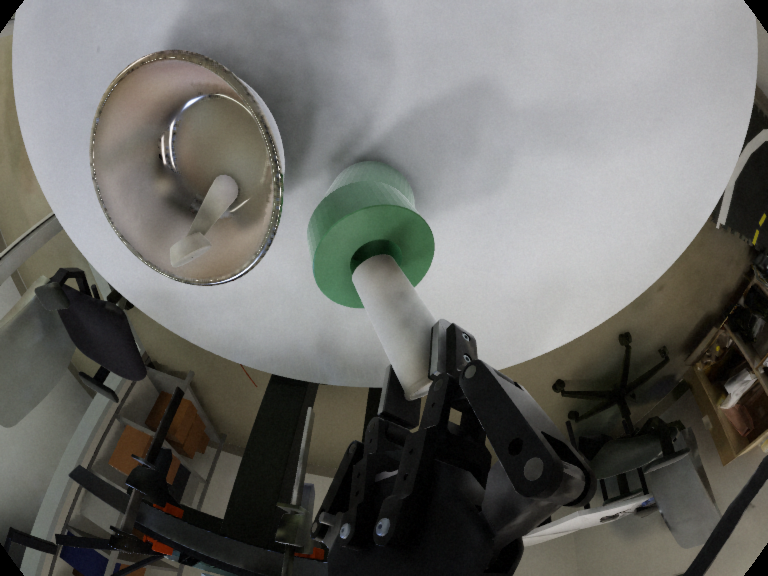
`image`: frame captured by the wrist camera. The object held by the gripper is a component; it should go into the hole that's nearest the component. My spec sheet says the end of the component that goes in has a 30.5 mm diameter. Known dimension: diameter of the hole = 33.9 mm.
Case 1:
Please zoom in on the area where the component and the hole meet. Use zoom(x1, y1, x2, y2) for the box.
zoom(250, 190, 470, 410)
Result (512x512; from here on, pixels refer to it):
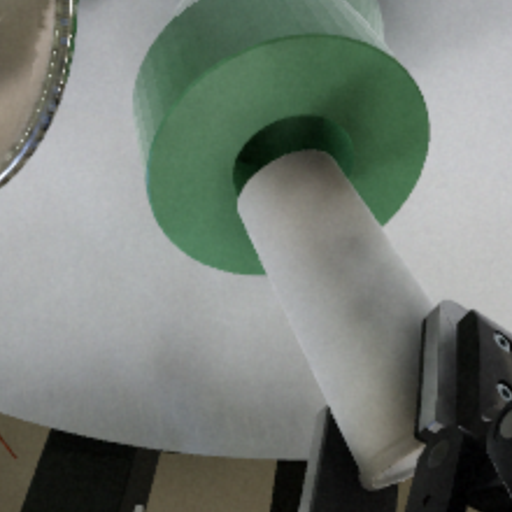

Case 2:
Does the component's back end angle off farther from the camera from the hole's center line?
Yes

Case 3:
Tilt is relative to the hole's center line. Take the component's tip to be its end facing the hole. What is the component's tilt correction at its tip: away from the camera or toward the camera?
The tip needs 17° away from the camera.

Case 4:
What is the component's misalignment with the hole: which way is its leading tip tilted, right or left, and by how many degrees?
Left, 5 degrees

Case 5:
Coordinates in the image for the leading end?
(286, 186)

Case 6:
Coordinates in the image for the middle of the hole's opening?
(294, 168)

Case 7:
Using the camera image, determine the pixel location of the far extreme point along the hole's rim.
(313, 210)

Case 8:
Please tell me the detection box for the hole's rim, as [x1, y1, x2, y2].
[232, 115, 353, 217]

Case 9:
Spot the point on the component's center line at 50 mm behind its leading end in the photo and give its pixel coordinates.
(378, 347)

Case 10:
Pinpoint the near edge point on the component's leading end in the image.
(274, 158)

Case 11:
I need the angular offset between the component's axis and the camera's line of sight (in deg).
58°

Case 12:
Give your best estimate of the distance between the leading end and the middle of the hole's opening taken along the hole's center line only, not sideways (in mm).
6 mm

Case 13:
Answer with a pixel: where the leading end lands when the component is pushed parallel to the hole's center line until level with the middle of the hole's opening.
(280, 173)
